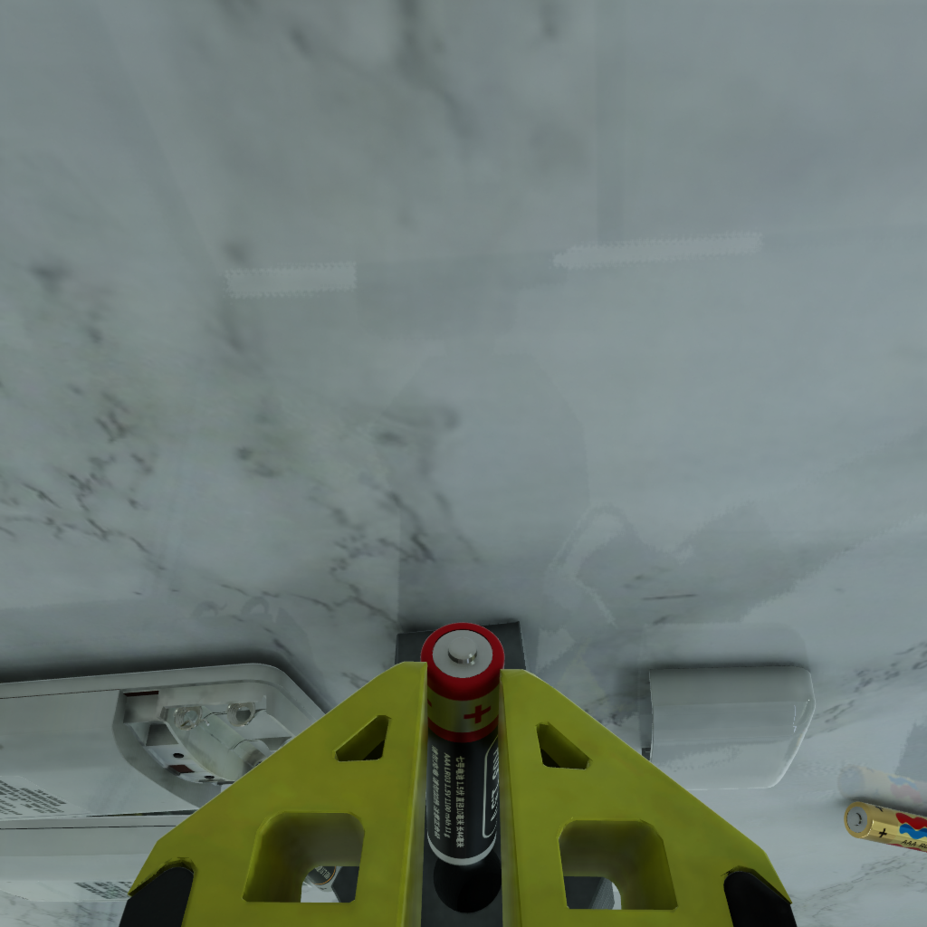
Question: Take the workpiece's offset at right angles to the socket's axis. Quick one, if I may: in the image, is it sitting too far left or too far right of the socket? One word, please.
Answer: right
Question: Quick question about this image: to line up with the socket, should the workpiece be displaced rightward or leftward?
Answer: It should be displaced leftward.
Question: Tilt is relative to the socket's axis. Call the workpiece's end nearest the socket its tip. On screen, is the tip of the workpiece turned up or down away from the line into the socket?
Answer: down
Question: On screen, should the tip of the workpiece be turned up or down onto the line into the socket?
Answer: up
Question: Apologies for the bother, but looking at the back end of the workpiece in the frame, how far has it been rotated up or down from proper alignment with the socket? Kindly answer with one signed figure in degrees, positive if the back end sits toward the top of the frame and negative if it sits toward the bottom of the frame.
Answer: +15°
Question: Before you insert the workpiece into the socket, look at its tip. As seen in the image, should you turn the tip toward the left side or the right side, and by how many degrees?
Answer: The right side, 8 degrees
